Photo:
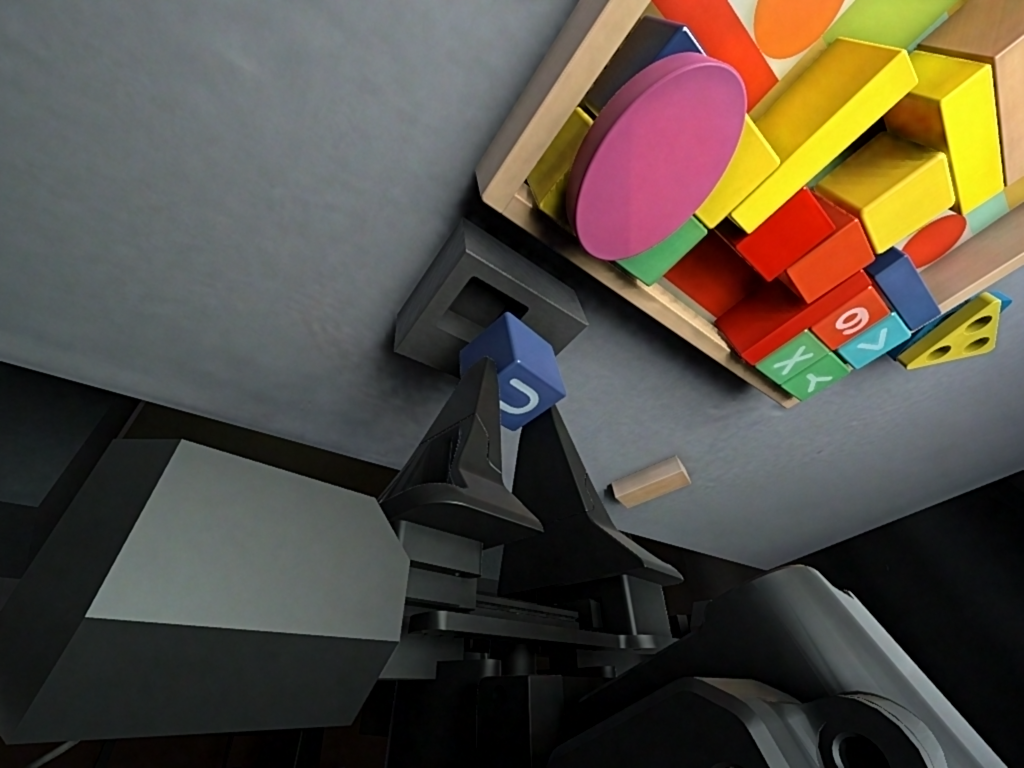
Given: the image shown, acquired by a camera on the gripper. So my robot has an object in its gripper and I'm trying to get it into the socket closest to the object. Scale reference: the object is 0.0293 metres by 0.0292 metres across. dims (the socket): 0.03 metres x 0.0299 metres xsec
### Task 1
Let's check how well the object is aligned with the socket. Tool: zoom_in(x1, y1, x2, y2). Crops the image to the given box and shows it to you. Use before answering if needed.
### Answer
zoom_in(370, 190, 600, 420)
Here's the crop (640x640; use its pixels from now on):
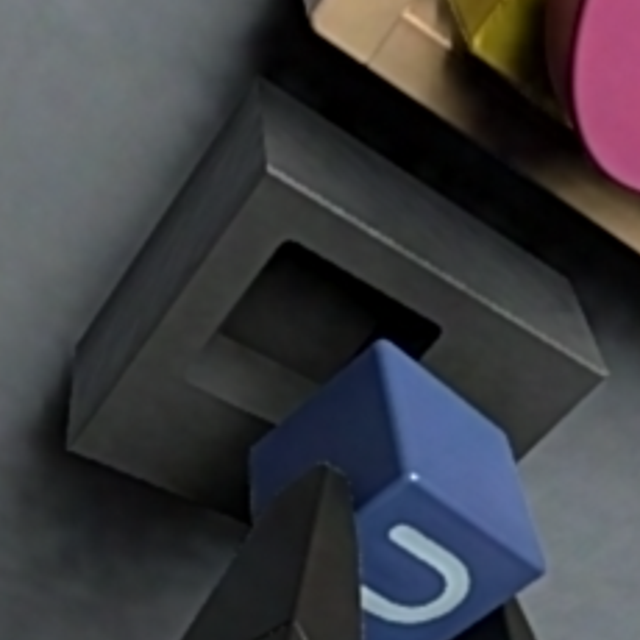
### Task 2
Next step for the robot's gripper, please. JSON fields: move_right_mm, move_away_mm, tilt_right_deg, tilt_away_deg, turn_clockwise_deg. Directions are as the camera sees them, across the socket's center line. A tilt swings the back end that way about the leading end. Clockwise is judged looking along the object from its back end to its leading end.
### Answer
{"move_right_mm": -7.7, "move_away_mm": -8.6, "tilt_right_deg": 0, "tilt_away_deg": 0, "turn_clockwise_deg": -9}
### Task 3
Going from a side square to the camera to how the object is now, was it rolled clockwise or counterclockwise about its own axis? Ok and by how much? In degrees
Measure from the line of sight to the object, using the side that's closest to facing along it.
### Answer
counterclockwise, 35°
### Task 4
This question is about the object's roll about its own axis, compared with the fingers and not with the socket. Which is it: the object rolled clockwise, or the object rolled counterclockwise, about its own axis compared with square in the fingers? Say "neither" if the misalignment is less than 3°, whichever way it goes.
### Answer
neither
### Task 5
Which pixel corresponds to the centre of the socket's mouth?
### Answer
[312, 353]
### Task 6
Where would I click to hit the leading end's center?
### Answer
[378, 443]
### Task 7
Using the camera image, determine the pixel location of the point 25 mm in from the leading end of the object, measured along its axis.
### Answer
[401, 561]
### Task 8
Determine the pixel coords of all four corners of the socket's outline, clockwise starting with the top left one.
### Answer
[286, 235], [446, 329], [335, 453], [179, 378]
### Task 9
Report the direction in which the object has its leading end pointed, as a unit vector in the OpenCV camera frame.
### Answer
[-0.14, -0.71, 0.69]
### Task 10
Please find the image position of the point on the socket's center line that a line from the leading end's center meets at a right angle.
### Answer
[320, 408]
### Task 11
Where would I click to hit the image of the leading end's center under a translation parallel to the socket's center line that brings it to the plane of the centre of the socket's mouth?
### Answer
[368, 388]
